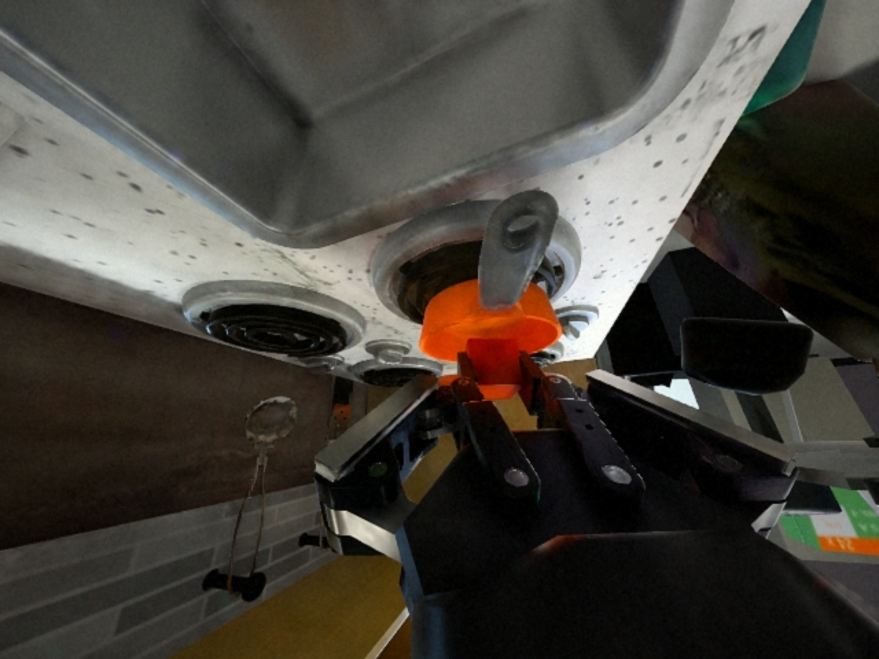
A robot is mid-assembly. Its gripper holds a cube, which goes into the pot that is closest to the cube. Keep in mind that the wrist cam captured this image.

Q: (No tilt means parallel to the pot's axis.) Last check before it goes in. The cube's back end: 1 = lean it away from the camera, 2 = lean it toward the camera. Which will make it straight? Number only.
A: 1
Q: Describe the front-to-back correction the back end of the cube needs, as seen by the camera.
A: Leaning away from the camera
